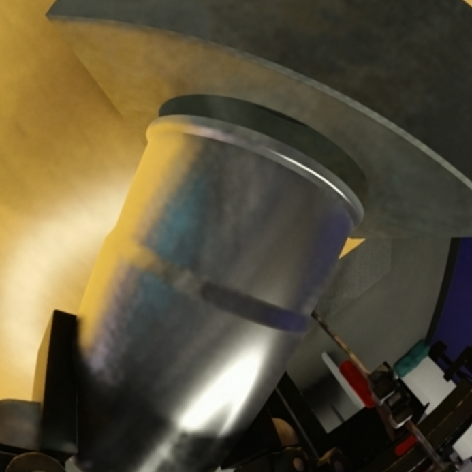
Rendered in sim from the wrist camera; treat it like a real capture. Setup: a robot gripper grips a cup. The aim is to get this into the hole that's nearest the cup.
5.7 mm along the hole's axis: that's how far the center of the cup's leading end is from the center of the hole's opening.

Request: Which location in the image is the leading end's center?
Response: [254, 176]
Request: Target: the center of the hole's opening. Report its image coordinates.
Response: [261, 160]
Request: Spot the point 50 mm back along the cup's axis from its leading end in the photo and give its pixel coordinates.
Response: [174, 351]
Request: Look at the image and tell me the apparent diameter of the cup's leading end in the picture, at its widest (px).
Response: 231 px
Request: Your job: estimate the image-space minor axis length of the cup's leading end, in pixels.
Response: 63 px
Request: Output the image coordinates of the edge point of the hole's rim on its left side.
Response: [161, 123]
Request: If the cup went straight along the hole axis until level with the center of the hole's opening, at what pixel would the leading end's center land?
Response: [262, 157]
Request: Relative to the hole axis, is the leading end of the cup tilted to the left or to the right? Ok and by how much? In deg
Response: Right, 0.8 deg
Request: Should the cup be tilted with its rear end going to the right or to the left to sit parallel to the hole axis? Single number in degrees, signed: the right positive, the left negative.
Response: 0.8
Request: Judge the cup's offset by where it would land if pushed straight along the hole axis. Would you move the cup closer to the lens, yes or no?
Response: No
